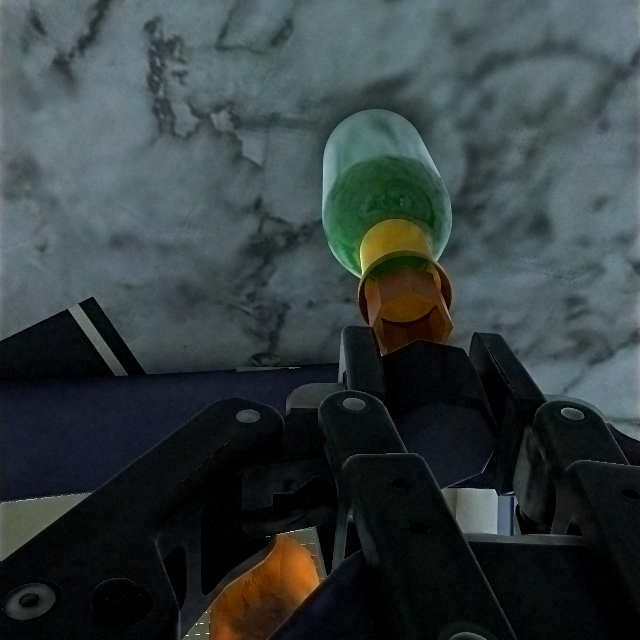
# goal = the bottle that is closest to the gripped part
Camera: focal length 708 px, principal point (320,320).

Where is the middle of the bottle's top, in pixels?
(411,329)
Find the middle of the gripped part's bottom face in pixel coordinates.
(421,384)
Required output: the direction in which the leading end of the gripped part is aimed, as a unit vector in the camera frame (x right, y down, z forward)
[-0.02, -0.52, 0.85]
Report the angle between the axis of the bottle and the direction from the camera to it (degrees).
29°
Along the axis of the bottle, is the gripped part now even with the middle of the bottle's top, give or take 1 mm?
No
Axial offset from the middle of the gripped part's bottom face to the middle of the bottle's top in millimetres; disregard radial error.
28.3 mm
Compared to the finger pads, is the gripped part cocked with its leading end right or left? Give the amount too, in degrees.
0°
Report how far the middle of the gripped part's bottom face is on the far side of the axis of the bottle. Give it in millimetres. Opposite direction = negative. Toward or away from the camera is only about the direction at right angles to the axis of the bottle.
-1.0
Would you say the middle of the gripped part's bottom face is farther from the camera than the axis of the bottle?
No
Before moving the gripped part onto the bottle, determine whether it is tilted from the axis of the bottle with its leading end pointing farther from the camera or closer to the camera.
Closer
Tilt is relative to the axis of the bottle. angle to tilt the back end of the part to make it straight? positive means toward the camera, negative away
+4°
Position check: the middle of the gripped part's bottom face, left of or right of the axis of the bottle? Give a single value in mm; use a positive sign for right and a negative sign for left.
-0.6
